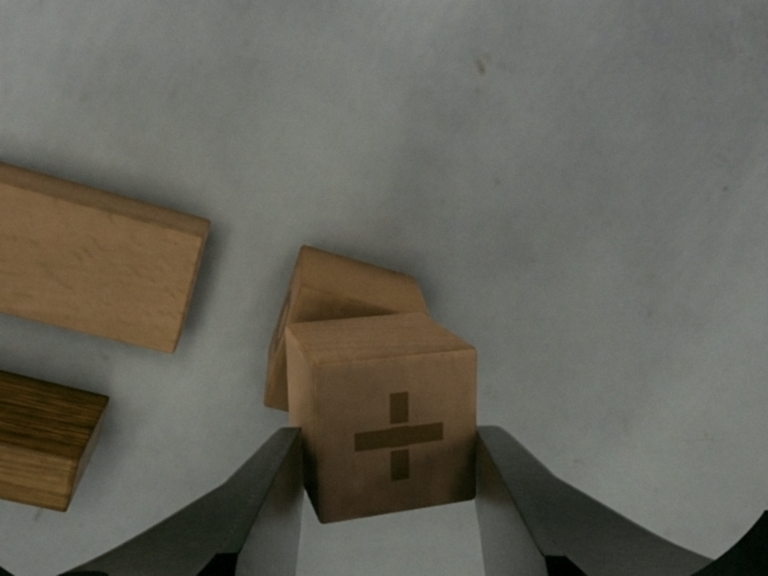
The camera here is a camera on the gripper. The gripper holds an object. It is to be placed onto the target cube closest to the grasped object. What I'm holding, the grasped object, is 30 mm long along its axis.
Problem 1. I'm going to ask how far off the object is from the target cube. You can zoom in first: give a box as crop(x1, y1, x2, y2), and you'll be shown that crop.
crop(210, 200, 520, 510)
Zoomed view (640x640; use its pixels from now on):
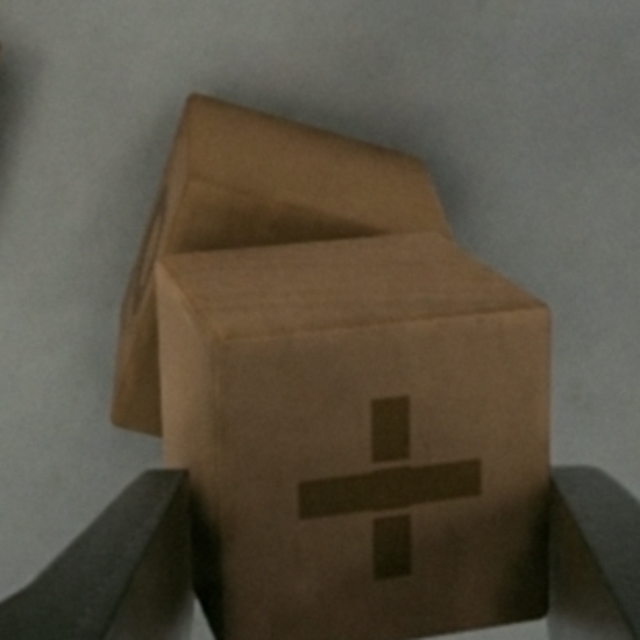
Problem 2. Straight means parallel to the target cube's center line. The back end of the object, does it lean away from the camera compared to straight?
No
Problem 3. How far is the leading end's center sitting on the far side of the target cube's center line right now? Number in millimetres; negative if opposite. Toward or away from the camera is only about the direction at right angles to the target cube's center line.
2.1
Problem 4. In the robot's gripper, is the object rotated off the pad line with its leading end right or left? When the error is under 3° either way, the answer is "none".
left
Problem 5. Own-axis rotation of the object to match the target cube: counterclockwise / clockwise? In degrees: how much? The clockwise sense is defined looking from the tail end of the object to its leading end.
18° clockwise
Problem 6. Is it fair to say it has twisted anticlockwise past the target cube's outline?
Yes
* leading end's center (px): (303, 380)
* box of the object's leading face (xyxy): [153, 229, 440, 534]
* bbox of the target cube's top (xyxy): [105, 175, 465, 493]
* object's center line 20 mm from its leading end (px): (358, 447)
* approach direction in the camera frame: [-0.10, -0.36, 0.93]
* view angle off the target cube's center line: 27°
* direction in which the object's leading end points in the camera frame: [-0.29, -0.19, 0.94]
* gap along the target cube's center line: 5.3 mm
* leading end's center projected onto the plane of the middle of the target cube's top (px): (300, 357)
